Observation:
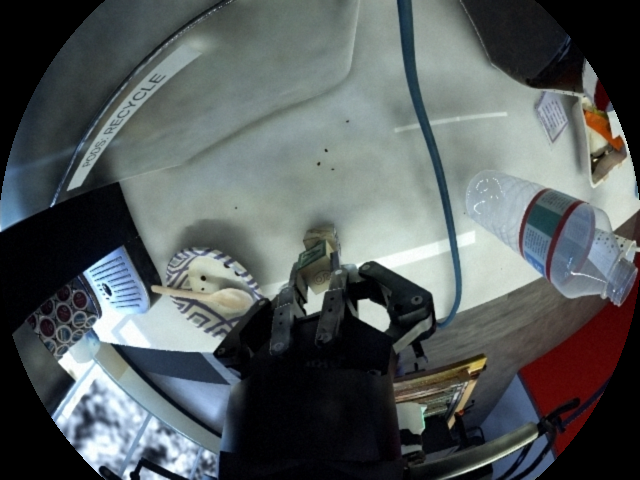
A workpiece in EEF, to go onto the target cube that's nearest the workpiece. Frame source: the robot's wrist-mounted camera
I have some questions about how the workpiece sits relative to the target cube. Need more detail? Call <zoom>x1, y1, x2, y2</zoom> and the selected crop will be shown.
<zoom>270, 220, 370, 320</zoom>
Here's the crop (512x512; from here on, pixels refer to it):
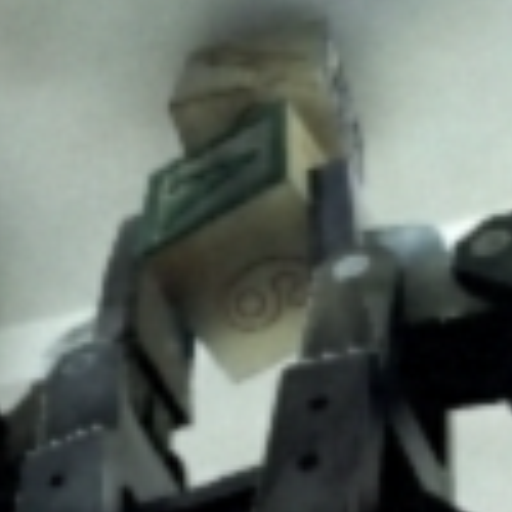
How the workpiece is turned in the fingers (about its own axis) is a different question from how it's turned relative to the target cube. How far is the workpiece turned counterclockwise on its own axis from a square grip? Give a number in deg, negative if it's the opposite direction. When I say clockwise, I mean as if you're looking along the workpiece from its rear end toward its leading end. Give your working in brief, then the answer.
Across its leading end, its midline runs from (193, 234) to (328, 162)
Square in the fingers, that would run from (187, 225) to (333, 171)
So it's rolled about 8° counterclockwise
Final answer: 8
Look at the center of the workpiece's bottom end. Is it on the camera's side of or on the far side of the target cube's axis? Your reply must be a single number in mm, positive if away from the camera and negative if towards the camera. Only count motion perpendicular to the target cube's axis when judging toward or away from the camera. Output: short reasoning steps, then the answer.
Leading end at (259, 198), target cube at (267, 158)
Gap along the axis ≈ 5.4 mm
Pushed straight on, it lands at (262, 185)
Its miss has a component of 27.5 px away from the camera
Scale that way ≈ 4.72 px/mm
Offset = 27.5 / 4.72 = 5.8 mm
Final answer: 5.8
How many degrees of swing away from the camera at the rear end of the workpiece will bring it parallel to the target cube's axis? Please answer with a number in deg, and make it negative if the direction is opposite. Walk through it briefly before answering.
If it were straight, the workpiece would be seen about 29° from end-on
It's seen about 29° from end-on
Its rear end leans 29 - 29 = 0°
Final answer: 0
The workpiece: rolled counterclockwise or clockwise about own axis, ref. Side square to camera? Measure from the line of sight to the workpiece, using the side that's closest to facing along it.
counterclockwise
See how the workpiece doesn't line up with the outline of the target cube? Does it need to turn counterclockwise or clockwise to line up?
clockwise
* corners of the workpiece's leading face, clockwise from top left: (147, 172), (284, 95), (370, 224), (237, 292)
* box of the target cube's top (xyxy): [166, 66, 365, 243]
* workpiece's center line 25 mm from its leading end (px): (256, 271)
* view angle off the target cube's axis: 27°
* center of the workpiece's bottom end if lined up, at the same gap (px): (265, 171)
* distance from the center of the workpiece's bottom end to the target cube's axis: 5.8 mm
